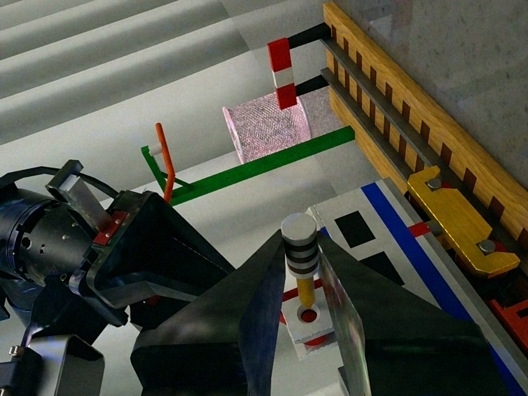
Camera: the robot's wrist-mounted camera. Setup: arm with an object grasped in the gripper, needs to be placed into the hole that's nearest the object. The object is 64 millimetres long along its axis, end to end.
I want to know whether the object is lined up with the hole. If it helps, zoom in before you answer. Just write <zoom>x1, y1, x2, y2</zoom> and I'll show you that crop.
<zoom>260, 250, 360, 350</zoom>
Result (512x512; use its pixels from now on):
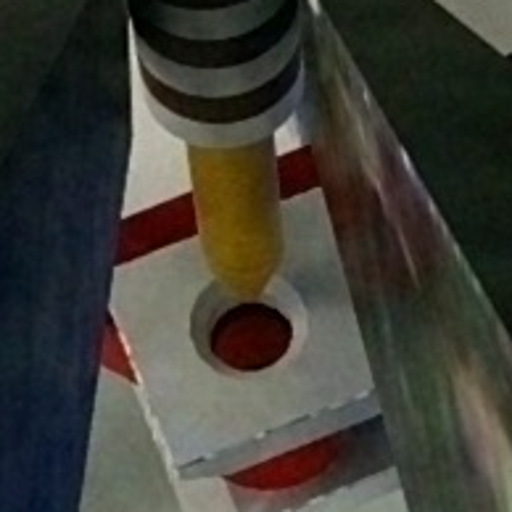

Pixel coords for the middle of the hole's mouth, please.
(247, 324)

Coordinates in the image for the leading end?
(247, 287)

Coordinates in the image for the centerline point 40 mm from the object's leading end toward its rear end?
(219, 50)

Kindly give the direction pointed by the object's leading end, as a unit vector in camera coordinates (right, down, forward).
[0.13, 0.68, 0.72]

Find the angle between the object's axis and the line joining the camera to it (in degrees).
29°

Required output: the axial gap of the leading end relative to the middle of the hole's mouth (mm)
3 mm

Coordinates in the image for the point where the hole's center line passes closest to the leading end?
(245, 313)

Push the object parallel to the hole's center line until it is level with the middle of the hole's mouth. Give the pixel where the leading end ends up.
(249, 299)

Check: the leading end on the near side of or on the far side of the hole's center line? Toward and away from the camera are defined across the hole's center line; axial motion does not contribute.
far side

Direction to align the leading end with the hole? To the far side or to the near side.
near side

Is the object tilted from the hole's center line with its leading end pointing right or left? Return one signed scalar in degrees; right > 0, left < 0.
-1

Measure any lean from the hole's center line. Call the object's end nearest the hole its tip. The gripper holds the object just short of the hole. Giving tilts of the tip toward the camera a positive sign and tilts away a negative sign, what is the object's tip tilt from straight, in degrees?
+3°

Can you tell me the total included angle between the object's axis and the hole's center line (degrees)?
3°
